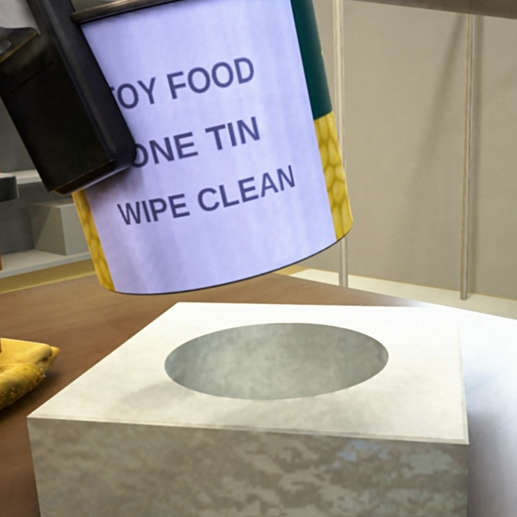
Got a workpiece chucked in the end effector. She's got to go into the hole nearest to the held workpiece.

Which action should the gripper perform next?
Swing the workpiece's top 10.0° right and 4.0° away from the camera, pivoting on its lower end. Move the workpiece 12 mm right and 20 mm away from the camera. Then push it straight in.
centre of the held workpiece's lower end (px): (226, 247)
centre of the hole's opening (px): (276, 355)
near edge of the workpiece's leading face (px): (225, 286)
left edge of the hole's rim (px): (164, 361)
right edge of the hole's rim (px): (386, 349)
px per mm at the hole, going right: 3.5
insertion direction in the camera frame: [0.04, 0.97, 0.26]
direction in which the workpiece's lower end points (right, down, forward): [0.21, 0.92, 0.33]
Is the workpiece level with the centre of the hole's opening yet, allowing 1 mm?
no
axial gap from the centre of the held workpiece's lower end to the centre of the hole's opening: 36 mm
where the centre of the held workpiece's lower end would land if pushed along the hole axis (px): (235, 383)
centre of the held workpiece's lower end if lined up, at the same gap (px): (271, 231)
